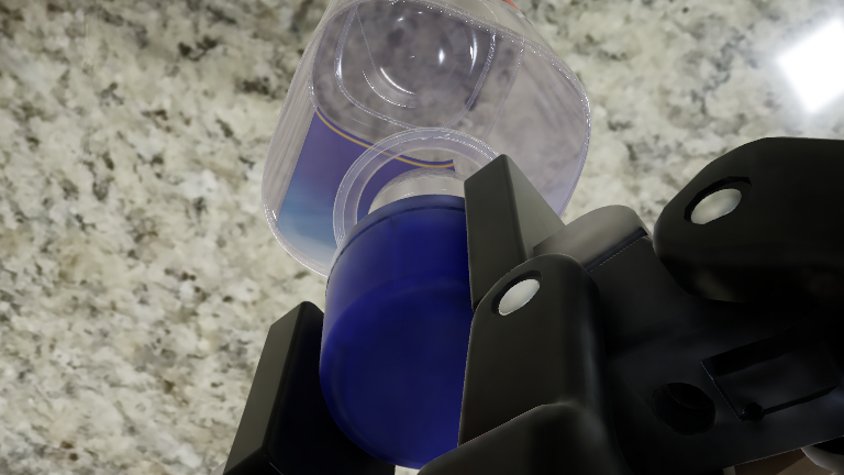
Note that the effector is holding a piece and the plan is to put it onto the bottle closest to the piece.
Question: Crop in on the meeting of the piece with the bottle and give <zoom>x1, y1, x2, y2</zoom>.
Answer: <zoom>210, 40, 590, 420</zoom>
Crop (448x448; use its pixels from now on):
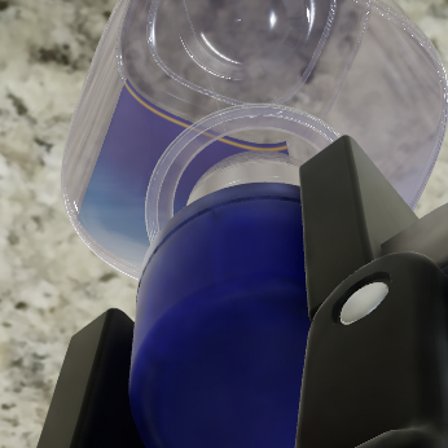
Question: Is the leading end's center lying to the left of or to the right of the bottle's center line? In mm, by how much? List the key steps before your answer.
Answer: Leading end at (263, 293), bottle at (264, 267)
Gap along the axis ≈ 7.3 mm
Pushed straight on, it lands at (261, 269)
Its miss has a component of 3.2 px to the left
Scale that way ≈ 7.76 px/mm
Offset = 3.2 / 7.76 = 0.4 mm
So: 0.4 mm left
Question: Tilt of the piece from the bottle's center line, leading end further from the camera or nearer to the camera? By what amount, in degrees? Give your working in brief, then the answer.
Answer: Leading end at (263, 293)
20 mm back along its center line: (270, 391)
If it were straight, that would be at (270, 374)
The difference has a component of 17.2 px further from the camera
At about 8.28 px/mm, that's 17.2 / 8.28 = 2.1 mm
Its tail end leans asin(2.1 / 20) = 6° that way, so its leading end points nearer to the camera
So: 6° nearer
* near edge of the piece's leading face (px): (253, 180)
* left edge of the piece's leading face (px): (138, 304)
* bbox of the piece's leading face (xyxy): [138, 180, 387, 394]
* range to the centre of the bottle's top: 13.7 cm
